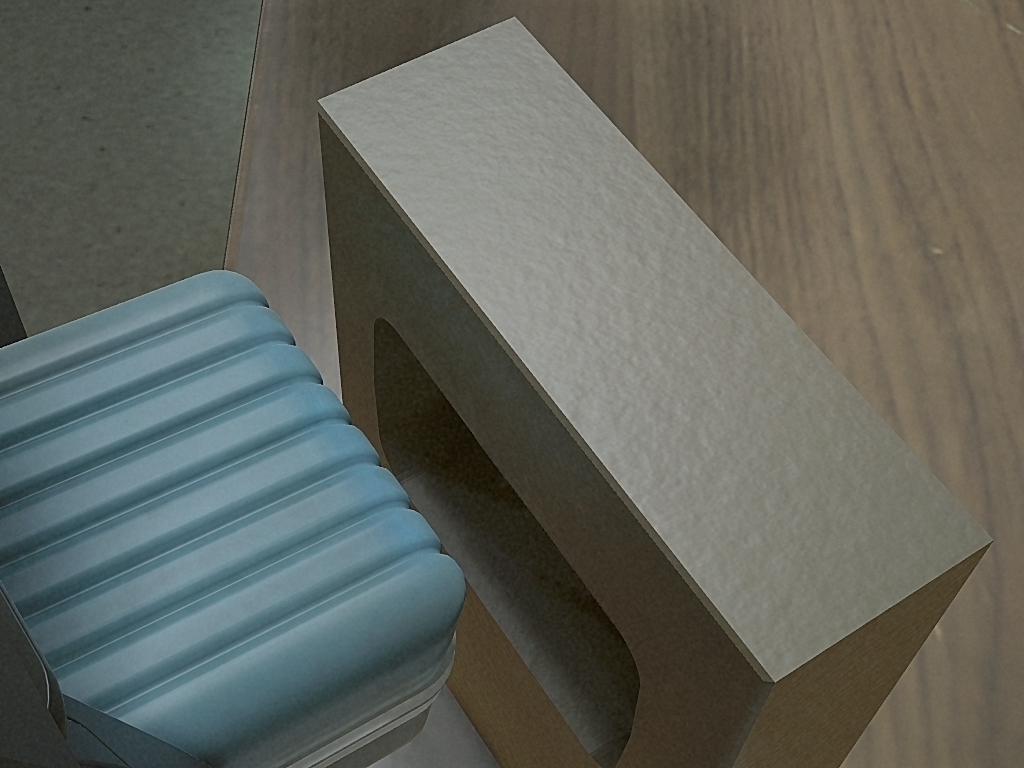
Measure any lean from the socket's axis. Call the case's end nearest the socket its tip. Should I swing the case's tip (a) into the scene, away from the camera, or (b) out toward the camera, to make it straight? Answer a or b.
b
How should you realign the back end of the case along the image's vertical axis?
Tilt it down
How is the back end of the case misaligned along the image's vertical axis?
Tilted up
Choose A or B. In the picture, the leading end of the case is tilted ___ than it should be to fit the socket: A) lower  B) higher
A
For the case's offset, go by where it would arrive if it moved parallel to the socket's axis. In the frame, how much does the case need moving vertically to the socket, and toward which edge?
20 mm, toward the bottom edge
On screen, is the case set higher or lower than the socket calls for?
higher
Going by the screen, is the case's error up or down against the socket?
The error is up on the screen.
